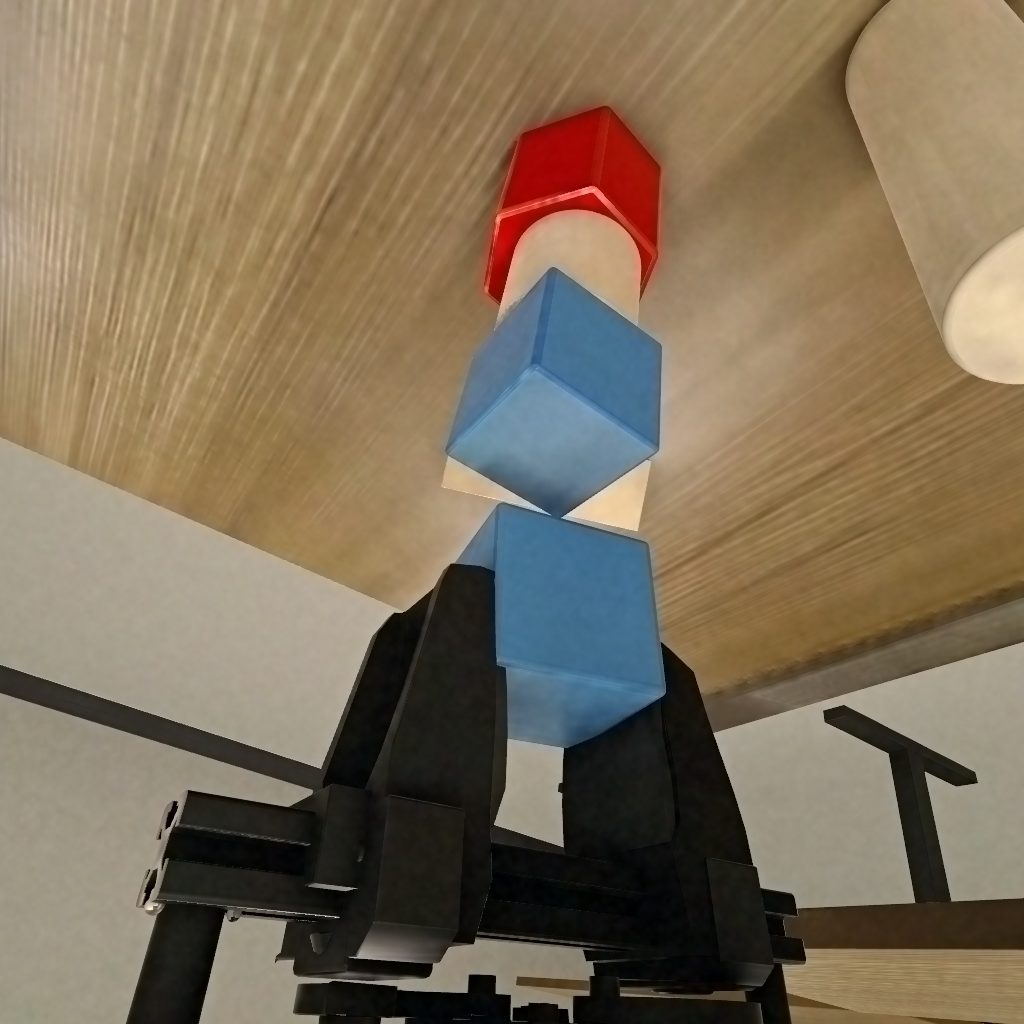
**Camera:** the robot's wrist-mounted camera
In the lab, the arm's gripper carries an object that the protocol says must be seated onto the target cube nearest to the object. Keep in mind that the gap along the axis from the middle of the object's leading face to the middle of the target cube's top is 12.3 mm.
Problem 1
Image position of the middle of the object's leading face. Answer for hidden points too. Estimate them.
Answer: (539, 563)

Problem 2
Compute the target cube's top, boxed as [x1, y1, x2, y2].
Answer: [439, 363, 664, 521]

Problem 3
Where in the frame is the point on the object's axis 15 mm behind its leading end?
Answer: (539, 636)

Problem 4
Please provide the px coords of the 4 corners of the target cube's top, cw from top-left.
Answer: (439, 454), (533, 363), (664, 451), (559, 521)

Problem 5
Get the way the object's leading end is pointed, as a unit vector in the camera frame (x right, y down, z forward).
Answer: [0.02, -0.81, 0.59]

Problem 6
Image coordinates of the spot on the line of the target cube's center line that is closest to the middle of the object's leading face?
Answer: (539, 506)

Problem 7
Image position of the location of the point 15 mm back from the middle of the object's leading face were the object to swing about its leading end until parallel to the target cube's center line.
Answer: (528, 634)

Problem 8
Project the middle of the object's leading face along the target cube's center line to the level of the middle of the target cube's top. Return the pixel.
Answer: (547, 511)

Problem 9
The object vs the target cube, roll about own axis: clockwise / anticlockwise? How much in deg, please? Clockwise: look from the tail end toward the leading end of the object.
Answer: 12° anticlockwise

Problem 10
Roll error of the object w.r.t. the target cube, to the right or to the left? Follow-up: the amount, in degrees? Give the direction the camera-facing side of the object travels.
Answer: 12° left

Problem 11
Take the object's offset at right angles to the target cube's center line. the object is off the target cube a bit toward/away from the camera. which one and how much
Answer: away, 17 mm

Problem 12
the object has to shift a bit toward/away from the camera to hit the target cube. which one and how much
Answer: toward, 17 mm

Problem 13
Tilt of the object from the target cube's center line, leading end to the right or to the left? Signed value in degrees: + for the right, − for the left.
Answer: -8

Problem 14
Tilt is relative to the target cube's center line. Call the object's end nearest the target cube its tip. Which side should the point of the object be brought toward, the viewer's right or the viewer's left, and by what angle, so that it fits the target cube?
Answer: The viewer's right, 8°

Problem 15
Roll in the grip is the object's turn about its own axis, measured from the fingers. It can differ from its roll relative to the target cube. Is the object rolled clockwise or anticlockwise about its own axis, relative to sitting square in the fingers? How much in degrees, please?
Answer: 11° anticlockwise

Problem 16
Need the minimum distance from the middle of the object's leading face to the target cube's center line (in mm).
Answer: 17
